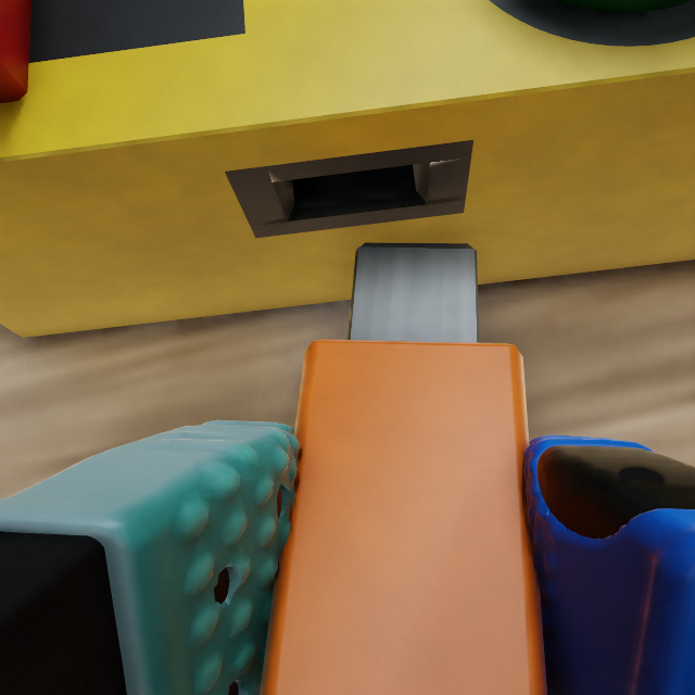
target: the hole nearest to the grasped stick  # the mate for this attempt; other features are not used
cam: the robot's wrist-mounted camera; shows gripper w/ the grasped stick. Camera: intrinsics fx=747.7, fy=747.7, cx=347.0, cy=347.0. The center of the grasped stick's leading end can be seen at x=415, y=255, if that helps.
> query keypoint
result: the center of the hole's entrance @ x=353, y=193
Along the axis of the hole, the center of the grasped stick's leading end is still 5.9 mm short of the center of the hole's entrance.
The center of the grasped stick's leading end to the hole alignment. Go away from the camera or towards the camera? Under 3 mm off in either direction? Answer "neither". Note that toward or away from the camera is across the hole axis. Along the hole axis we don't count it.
towards
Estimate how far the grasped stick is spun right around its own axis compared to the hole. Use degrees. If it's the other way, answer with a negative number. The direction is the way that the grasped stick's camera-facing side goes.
1
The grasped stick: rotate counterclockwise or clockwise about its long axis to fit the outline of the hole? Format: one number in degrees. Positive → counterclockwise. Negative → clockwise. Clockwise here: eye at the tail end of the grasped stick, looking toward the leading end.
1
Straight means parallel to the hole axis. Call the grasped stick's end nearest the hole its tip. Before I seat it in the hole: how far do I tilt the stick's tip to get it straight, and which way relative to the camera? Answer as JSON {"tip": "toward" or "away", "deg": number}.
{"tip": "toward", "deg": 19}
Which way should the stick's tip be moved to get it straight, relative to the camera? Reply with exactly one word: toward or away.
toward
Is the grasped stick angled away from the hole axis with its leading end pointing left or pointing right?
right
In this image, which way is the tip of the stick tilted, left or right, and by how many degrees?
Right, 8 degrees
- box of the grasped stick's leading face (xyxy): [356, 236, 476, 272]
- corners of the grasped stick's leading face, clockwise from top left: x=356, y=236, x=476, y=237, x=472, y=272, x=359, y=271
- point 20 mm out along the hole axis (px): x=373, y=376
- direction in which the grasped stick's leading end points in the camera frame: [0.08, -0.81, 0.58]
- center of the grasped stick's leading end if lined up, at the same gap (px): x=359, y=245
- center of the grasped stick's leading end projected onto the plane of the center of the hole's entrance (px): x=409, y=206
